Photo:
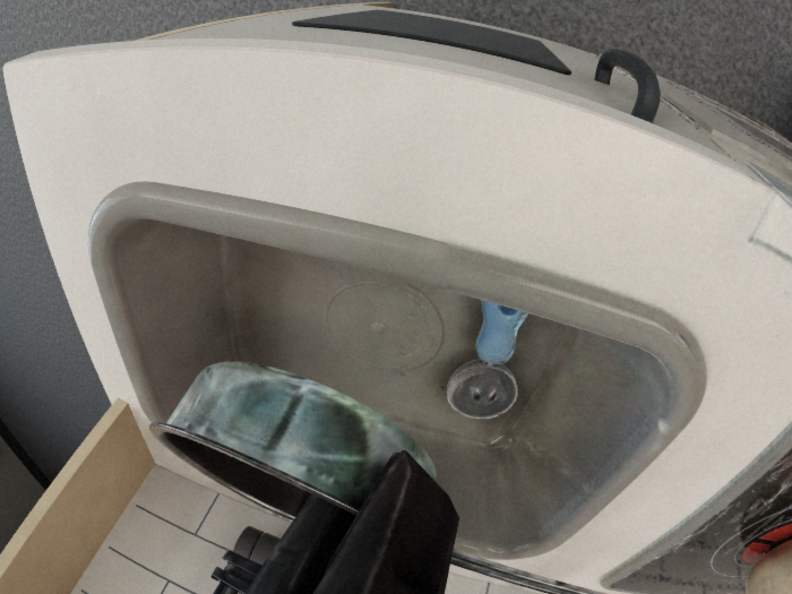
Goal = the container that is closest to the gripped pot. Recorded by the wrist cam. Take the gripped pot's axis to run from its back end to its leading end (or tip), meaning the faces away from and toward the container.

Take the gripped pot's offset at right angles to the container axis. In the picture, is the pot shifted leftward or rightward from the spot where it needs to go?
It's shifted leftward.
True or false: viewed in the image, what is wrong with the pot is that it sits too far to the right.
False
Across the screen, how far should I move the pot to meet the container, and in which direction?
11.0 mm to the right
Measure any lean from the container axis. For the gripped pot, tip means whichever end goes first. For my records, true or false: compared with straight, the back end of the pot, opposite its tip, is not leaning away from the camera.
False
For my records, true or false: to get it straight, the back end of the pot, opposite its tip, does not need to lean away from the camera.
True
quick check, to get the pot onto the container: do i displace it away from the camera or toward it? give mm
away from the camera, 23.5 mm
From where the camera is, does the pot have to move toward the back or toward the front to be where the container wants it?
back
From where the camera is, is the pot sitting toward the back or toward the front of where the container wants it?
front
